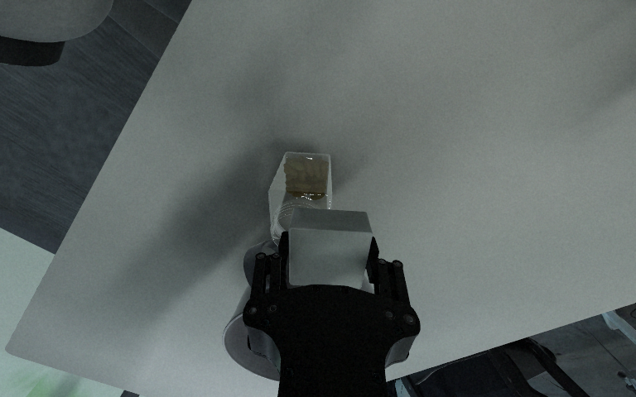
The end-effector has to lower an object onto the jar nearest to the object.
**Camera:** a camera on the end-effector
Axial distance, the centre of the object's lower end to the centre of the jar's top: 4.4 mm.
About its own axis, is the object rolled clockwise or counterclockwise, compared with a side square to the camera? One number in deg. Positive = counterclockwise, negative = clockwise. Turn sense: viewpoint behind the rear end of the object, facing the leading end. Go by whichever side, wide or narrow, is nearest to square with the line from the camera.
-4
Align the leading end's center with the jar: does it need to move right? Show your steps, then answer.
Leading end at [327, 238], jar at [297, 234]
Gap along the axis ≈ 4.4 mm
Pushed straight on, it lands at [327, 234]
Its miss has a component of 30.4 px right
Scale that way ≈ 1.18 px/mm
Offset = 30.4 / 1.18 = 25.8 mm
So: no
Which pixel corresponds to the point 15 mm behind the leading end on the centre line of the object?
[327, 250]
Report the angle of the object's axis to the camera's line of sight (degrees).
40
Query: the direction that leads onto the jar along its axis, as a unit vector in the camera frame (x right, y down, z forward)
[0.03, -0.53, 0.85]
